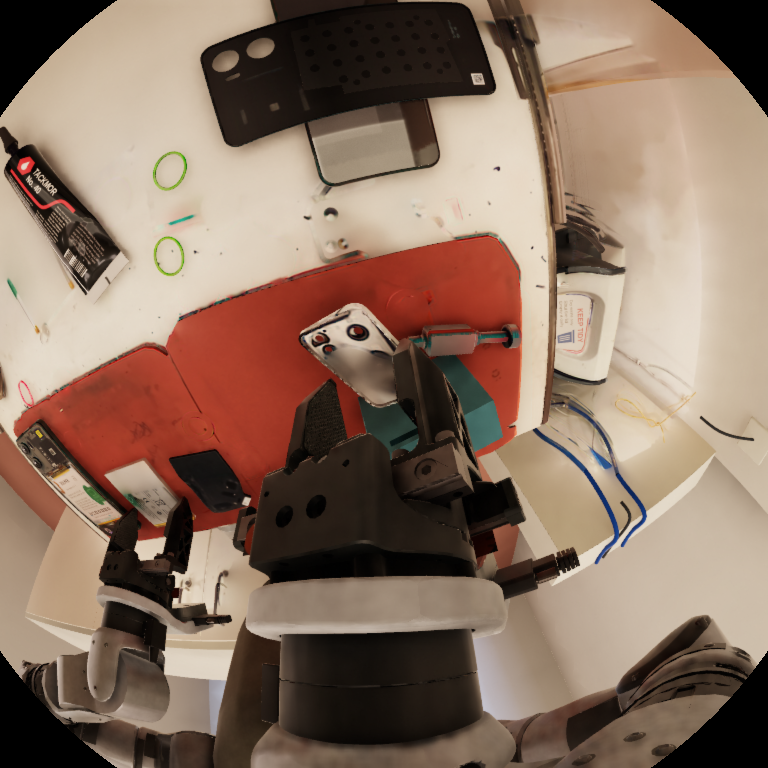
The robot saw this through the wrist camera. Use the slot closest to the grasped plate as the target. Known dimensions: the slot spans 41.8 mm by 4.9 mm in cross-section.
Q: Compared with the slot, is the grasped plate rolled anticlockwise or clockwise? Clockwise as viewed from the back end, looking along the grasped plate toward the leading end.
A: clockwise
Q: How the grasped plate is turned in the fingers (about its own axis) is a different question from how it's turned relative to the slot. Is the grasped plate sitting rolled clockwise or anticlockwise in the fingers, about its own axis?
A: clockwise
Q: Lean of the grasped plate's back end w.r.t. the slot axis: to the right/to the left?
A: left
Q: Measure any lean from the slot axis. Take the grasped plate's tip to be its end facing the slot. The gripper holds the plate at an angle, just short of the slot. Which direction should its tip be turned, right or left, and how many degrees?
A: Left, 14 degrees
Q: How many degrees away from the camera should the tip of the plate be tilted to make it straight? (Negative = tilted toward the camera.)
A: -3°
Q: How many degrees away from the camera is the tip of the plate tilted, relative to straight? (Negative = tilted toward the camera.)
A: 3°
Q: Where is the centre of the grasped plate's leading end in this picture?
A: [405, 398]
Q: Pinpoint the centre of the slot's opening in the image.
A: [422, 428]
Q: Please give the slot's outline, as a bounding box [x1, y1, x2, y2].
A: [389, 409, 456, 446]
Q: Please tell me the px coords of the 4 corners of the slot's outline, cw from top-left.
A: [389, 441], [453, 409], [456, 414], [391, 446]
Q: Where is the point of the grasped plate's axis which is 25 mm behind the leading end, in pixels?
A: [377, 370]
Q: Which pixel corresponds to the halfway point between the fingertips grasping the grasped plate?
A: [369, 361]
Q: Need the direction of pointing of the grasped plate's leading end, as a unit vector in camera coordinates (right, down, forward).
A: [0.60, 0.57, 0.57]
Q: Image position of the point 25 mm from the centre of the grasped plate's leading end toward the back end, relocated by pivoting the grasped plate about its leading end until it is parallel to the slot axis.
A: [386, 362]
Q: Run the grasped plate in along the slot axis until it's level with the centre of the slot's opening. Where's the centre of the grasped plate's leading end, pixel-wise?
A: [421, 428]
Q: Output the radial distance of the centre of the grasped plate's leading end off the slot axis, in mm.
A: 0.5
